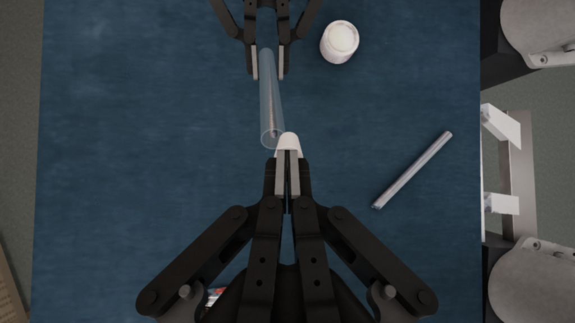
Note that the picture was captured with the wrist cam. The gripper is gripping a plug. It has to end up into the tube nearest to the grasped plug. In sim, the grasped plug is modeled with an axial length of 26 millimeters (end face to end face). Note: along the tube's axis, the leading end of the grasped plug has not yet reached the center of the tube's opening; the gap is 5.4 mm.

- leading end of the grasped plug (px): (288, 139)
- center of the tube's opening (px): (273, 139)
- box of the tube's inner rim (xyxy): [262, 130, 284, 148]
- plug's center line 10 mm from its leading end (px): (288, 146)
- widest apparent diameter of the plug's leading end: 19 px
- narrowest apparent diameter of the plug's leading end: 16 px
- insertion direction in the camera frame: [-0.10, -0.68, 0.73]
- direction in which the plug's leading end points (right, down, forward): [0.01, -0.61, 0.79]
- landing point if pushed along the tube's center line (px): (288, 135)
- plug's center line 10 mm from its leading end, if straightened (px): (290, 147)
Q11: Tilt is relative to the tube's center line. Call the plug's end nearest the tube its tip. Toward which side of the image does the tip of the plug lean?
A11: Right
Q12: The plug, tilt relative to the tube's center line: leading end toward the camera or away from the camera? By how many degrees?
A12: away, 6°
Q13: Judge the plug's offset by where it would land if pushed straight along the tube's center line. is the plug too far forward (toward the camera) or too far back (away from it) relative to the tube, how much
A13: too far forward, 2.0 mm
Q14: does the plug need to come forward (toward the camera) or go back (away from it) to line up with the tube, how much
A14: back, 2.0 mm
